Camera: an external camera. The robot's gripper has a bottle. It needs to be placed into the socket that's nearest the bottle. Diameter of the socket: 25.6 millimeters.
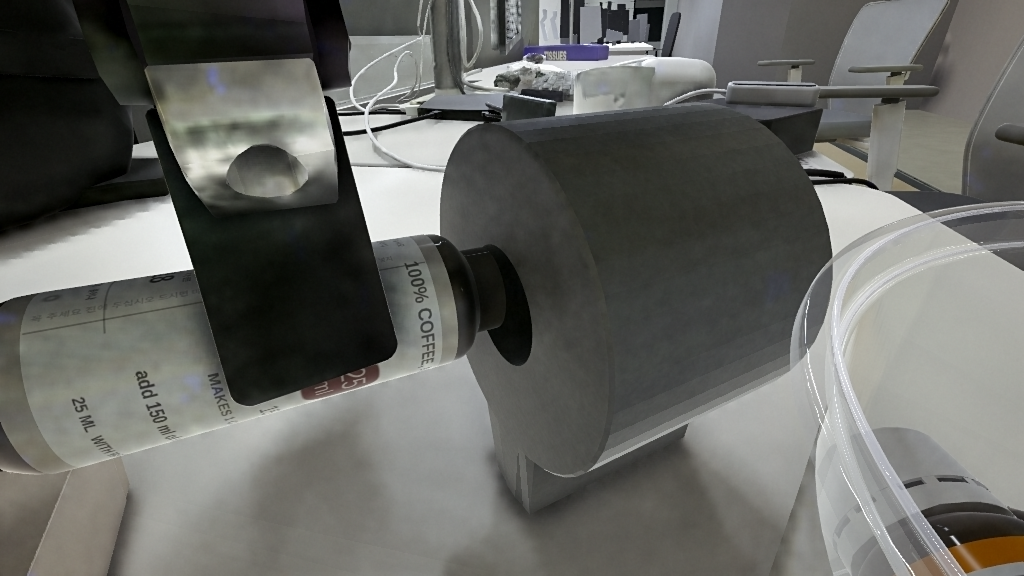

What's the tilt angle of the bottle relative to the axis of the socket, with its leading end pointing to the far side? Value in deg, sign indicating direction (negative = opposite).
1
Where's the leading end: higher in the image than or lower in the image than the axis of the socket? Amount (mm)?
4.2 mm higher
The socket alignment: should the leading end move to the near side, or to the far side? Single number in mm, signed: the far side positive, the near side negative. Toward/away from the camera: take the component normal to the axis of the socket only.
3.6
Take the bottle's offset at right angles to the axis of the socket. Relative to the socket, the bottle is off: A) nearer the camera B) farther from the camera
A
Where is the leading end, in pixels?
[487, 287]
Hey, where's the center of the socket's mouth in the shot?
[500, 305]
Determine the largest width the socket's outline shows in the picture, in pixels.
125
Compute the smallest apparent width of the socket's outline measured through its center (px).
48
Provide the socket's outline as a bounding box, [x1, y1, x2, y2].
[475, 244, 532, 366]
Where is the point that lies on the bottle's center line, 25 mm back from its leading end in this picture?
[355, 316]
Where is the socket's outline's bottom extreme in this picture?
[517, 366]
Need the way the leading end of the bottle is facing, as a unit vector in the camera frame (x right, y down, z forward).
[0.88, -0.20, 0.43]
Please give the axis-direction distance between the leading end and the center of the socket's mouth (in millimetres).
3.3
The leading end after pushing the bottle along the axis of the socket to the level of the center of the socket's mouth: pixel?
[502, 283]
